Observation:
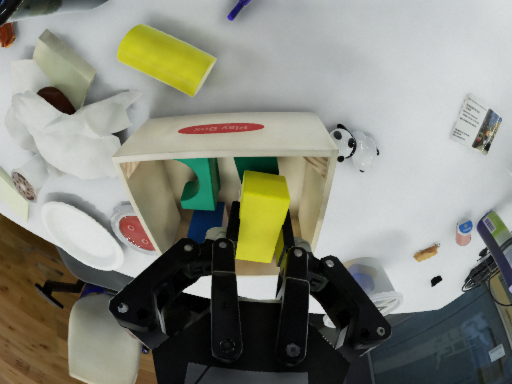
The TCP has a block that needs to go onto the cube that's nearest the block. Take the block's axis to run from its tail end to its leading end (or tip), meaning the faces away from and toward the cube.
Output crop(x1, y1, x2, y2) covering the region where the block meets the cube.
crop(220, 140, 320, 240)
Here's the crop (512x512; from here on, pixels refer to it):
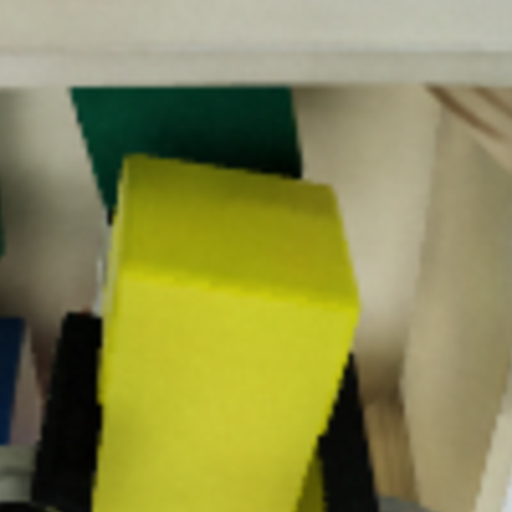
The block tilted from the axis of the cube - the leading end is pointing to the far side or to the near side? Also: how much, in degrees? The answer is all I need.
7° to the far side
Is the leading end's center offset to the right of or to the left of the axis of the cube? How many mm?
0.2 mm right
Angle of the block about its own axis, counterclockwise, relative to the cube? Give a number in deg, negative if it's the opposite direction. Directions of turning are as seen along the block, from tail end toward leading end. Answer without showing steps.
-1
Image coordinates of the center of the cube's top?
[194, 311]
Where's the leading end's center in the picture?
[196, 343]
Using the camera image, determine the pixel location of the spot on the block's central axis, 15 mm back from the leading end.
[193, 408]
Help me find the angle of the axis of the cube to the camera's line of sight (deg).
42
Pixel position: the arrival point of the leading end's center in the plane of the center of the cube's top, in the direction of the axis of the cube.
[196, 313]
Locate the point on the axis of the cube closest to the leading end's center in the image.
[194, 341]
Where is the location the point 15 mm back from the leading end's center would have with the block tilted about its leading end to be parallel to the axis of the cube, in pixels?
[196, 417]
